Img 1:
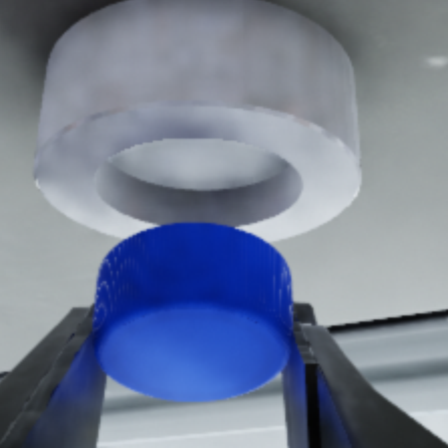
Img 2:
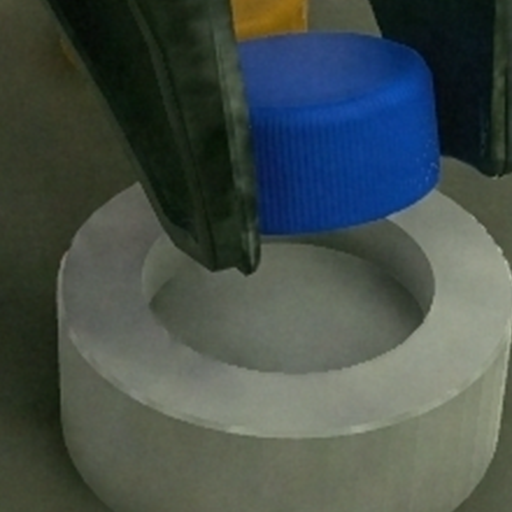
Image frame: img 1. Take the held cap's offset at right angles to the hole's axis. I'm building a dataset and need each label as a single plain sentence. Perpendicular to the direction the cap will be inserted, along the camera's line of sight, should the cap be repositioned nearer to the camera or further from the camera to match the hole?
It should be repositioned nearer to the camera.

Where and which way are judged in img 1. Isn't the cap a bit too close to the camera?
No

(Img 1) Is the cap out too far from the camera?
Yes

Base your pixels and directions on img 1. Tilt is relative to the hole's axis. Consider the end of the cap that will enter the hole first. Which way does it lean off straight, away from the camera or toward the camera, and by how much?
Away from the camera, 16°

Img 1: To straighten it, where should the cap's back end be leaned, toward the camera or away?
It should be leaned away from the camera.
